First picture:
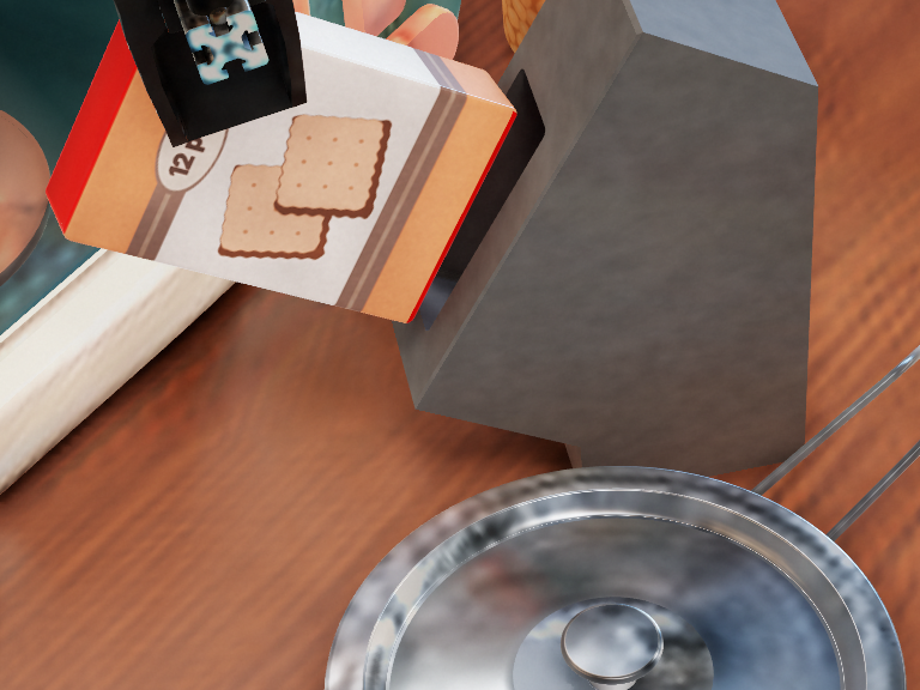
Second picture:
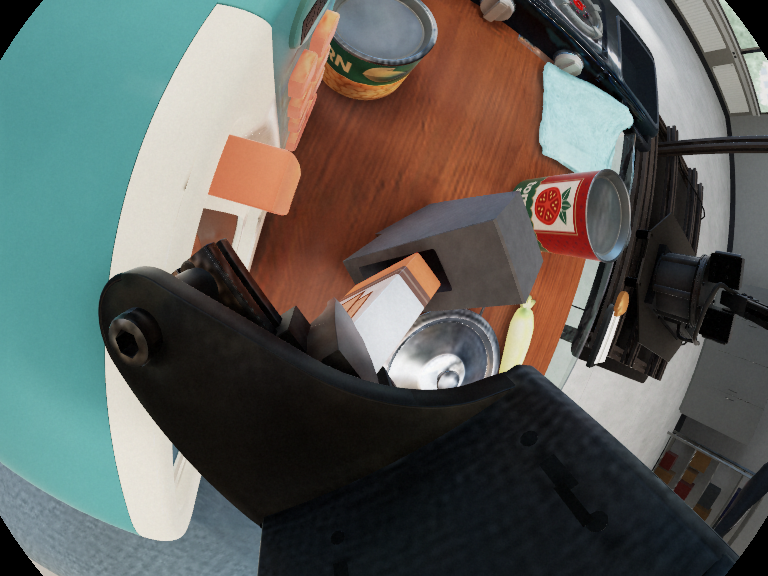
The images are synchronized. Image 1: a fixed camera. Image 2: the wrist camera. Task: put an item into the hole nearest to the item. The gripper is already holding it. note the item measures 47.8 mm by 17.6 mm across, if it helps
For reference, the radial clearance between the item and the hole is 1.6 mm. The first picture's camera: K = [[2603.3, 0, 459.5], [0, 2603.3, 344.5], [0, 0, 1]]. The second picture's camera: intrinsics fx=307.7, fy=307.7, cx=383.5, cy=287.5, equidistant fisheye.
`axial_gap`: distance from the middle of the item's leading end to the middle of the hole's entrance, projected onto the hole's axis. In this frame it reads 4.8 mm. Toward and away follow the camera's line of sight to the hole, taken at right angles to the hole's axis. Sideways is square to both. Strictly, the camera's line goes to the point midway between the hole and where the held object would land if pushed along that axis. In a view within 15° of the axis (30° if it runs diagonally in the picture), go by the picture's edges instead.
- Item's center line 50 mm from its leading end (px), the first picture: [217, 134]

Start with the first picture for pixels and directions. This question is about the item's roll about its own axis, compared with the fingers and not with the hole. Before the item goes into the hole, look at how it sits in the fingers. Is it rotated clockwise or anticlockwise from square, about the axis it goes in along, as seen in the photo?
It's rotated anticlockwise from square.

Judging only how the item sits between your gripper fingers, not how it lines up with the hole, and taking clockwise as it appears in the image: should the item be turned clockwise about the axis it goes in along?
Yes

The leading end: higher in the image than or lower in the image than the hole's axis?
Lower

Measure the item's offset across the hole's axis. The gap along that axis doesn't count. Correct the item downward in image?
No
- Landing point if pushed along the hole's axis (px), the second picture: [400, 278]

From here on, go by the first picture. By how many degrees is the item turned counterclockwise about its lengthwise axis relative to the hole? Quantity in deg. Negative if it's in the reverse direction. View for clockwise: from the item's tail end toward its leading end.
11

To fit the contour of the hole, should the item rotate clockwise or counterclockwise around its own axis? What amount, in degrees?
Clockwise, 11 deg
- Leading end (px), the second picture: [395, 283]
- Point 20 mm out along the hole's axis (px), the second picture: [375, 300]
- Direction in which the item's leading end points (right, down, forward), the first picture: [0.84, 0.21, 0.50]
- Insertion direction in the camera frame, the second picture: [0.58, -0.52, 0.62]
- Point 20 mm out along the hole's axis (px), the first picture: [380, 176]
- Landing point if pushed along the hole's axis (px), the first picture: [473, 205]
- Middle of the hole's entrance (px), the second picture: [401, 277]

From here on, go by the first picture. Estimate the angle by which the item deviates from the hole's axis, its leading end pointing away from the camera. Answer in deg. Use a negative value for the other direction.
5

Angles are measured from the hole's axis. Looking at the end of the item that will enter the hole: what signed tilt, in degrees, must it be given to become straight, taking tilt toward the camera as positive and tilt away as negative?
5°
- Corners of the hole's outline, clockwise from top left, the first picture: [522, 65], [546, 131], [426, 334], [407, 265]
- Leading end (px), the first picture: [451, 199]
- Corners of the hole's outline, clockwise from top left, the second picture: [358, 267], [434, 248], [453, 290], [375, 300]
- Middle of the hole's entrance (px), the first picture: [474, 201]
